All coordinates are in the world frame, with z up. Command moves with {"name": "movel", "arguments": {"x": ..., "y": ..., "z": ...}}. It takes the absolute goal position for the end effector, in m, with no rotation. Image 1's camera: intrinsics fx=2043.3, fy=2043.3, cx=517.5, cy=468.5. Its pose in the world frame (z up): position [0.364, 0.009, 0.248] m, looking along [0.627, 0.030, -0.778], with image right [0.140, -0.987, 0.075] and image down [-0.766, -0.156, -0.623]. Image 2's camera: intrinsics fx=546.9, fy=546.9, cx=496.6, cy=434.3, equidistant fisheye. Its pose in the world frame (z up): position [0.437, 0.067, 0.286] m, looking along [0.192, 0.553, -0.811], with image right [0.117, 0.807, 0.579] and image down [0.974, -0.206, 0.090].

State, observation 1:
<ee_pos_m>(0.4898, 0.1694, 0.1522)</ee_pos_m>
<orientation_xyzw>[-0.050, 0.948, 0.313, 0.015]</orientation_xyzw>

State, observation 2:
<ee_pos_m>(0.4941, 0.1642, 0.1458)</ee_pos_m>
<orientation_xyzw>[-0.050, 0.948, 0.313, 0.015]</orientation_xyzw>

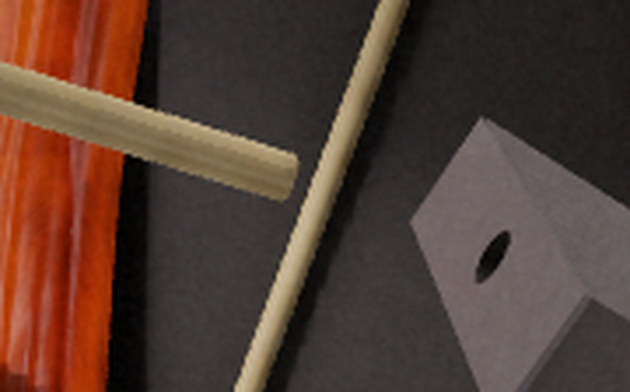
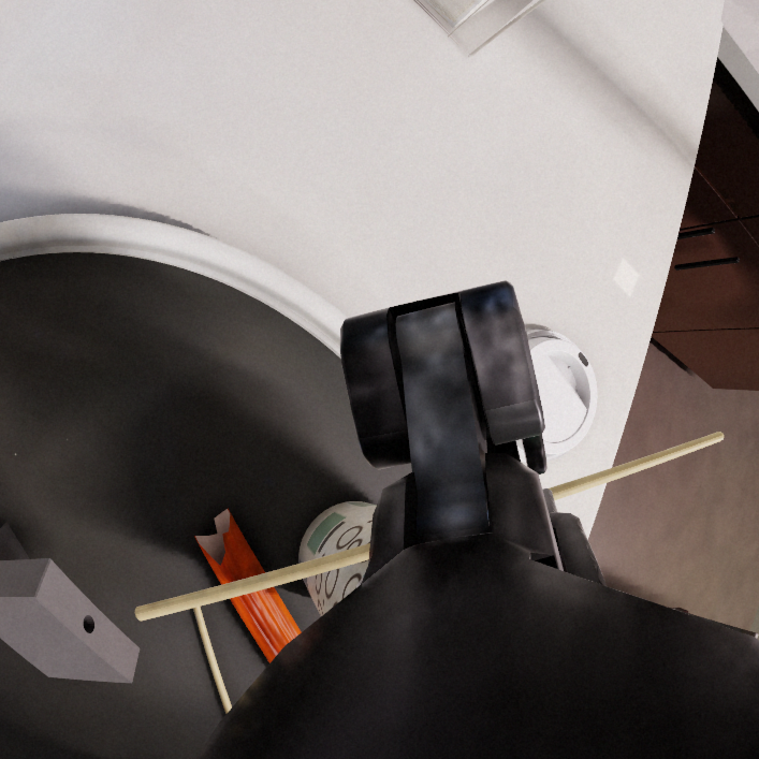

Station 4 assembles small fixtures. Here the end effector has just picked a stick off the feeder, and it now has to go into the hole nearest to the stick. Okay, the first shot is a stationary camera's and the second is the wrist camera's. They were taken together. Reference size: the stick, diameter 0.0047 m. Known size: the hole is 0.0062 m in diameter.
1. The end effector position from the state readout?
(0.4941, 0.1642, 0.1458)
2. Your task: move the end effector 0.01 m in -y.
{"name": "movel", "arguments": {"x": 0.4941, "y": 0.1542, "z": 0.1458}}
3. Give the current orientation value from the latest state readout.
[-0.050, 0.948, 0.313, 0.015]
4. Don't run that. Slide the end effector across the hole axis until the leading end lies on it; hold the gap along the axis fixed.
{"name": "movel", "arguments": {"x": 0.4963, "y": 0.1628, "z": 0.1481}}
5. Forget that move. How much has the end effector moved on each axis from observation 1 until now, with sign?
(0.0043, -0.0052, -0.0064)
